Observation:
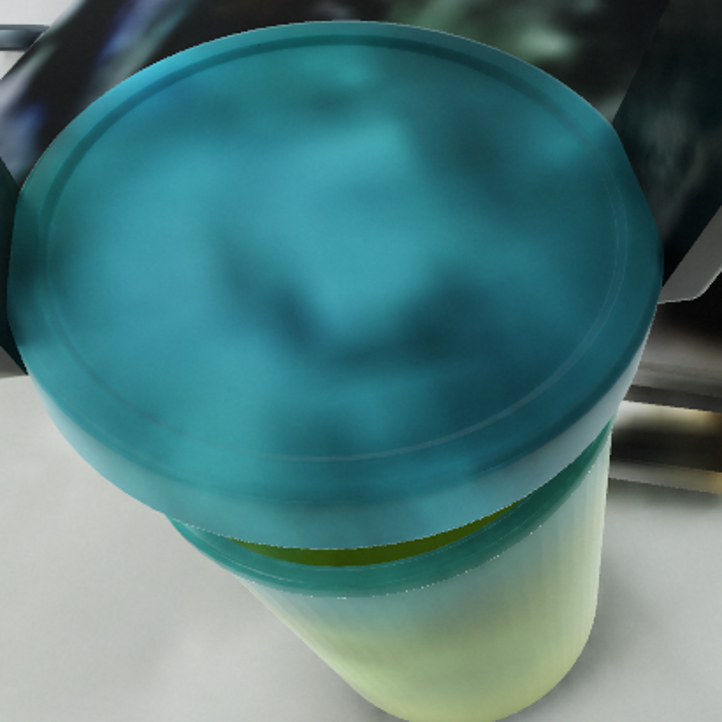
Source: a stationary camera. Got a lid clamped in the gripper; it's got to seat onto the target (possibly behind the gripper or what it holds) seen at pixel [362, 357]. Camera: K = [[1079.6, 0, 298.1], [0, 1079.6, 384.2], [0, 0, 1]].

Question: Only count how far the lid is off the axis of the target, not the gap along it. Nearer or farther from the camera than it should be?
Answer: nearer
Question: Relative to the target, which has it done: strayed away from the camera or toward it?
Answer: toward
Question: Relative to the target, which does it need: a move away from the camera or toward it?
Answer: away
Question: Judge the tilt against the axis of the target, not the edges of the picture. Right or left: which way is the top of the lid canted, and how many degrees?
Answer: Right, 12 degrees
